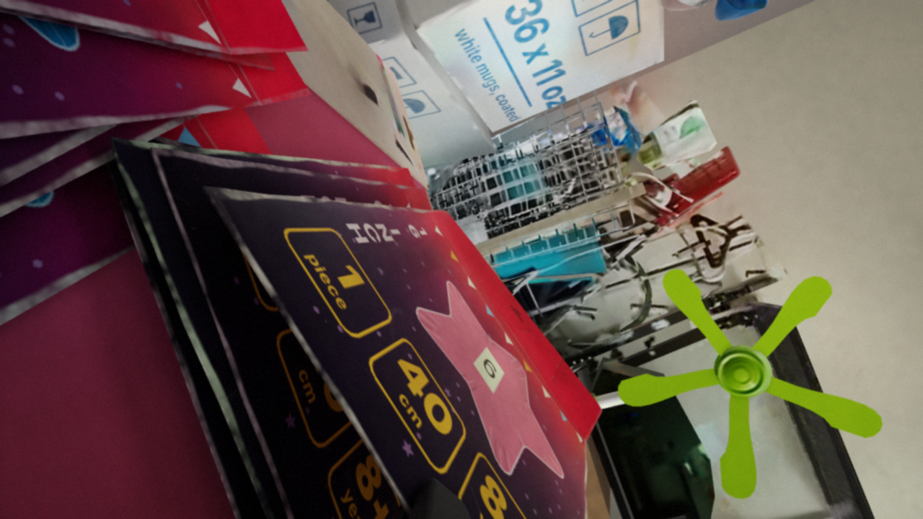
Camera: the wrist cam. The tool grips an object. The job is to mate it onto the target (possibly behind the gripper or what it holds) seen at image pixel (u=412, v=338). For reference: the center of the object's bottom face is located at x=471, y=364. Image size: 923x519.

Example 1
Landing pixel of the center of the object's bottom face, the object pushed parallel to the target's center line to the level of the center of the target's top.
x=410, y=383
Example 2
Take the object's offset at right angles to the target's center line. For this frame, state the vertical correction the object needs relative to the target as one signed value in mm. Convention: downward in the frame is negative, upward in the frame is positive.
+20.1 mm
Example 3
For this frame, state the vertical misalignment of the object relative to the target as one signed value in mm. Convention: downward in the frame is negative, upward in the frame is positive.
-20.1 mm
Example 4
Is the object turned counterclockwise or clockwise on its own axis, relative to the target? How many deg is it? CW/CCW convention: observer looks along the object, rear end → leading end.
clockwise, 0.6°
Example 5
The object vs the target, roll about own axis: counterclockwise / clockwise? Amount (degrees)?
clockwise, 0.6°
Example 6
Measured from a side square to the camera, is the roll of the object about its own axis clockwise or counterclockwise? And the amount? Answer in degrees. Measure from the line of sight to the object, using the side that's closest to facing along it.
counterclockwise, 6.1°
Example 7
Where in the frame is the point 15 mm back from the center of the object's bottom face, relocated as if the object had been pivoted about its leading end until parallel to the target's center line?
x=502, y=354
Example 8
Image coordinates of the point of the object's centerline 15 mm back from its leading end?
x=499, y=347
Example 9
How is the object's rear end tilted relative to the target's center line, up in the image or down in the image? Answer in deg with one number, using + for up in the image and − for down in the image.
14.3
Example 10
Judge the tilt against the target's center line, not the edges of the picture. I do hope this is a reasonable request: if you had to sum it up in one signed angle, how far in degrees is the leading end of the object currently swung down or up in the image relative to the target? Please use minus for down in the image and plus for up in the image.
-14.3°
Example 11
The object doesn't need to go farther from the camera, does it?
Yes, it does.
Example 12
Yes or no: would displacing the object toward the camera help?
No
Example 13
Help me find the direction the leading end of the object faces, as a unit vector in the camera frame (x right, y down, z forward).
[-0.80, 0.56, 0.23]
